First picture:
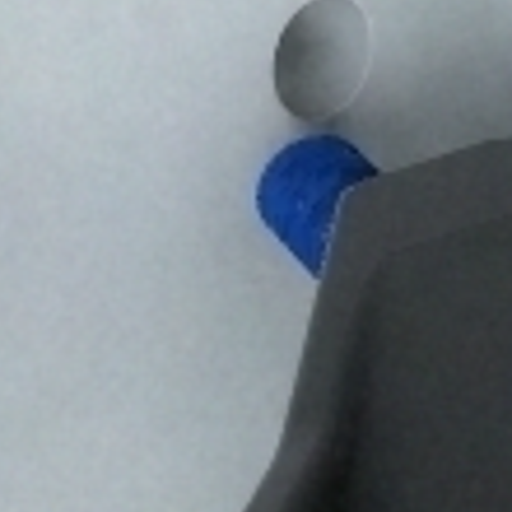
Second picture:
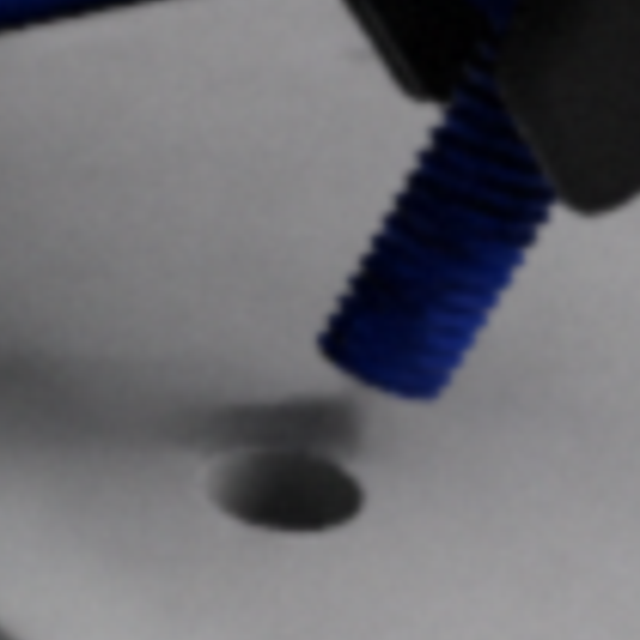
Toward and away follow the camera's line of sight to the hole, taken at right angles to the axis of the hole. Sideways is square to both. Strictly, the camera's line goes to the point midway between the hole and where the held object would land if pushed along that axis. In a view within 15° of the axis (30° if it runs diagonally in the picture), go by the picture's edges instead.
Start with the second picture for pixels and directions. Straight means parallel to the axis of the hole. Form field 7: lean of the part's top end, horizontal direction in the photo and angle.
Right, 14°

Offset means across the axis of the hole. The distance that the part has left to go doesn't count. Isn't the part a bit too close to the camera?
No

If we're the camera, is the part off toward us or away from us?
away from us

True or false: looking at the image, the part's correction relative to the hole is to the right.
False

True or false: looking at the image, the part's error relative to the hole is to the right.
True

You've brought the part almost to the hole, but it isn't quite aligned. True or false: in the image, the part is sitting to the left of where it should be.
False

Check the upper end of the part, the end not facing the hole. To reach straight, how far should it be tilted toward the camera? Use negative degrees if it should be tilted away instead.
10°

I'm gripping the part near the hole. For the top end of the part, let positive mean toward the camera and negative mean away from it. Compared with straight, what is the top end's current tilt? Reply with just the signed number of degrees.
-10
